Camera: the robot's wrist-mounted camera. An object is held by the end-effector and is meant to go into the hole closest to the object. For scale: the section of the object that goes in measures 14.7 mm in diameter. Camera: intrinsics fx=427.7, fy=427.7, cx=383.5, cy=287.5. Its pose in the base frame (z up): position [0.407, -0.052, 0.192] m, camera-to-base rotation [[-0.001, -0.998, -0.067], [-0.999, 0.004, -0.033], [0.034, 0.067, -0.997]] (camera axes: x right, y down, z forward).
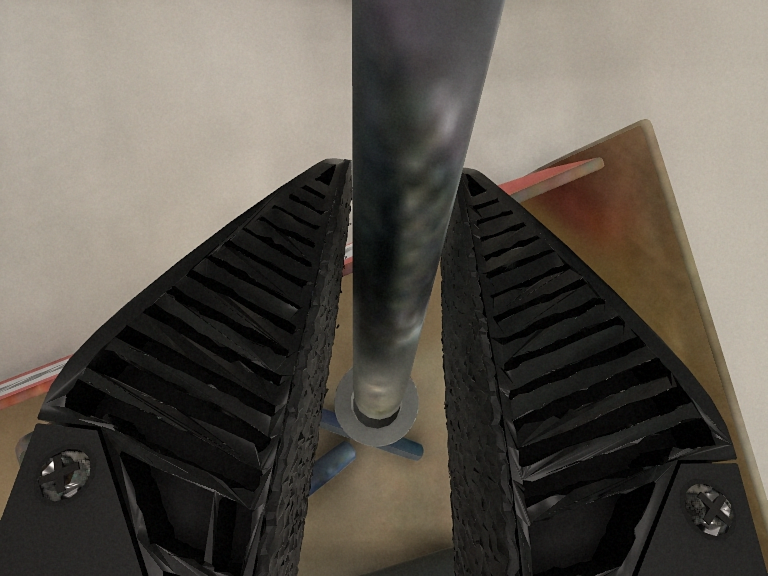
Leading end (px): (378, 397)
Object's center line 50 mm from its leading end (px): (390, 297)
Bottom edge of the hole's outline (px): (376, 428)
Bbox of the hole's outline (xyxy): [351, 375, 402, 428]
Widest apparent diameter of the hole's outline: 54 px
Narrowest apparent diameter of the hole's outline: 51 px
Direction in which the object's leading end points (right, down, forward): [-0.06, 0.59, 0.81]
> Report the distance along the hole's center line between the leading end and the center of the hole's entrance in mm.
Unclear when looking along the axis: about 2 to 16 mm. A side view would help.
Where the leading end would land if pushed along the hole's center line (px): (378, 400)
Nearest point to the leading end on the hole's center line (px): (376, 399)
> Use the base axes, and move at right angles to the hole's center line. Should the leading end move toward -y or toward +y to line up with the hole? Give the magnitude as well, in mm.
+y, 0.4 mm
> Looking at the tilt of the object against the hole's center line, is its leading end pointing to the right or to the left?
Left
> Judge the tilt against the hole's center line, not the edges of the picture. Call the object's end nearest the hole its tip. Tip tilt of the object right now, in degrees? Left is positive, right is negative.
+3°
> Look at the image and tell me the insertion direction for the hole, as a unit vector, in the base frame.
[-0.38, -0.02, -0.92]
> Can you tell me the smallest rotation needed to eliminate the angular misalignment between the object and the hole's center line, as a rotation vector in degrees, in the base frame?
[-3, -17, 1]
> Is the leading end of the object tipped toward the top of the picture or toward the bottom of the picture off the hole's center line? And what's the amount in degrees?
Down, 17°
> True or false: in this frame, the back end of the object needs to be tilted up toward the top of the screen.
False
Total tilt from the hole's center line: 18°
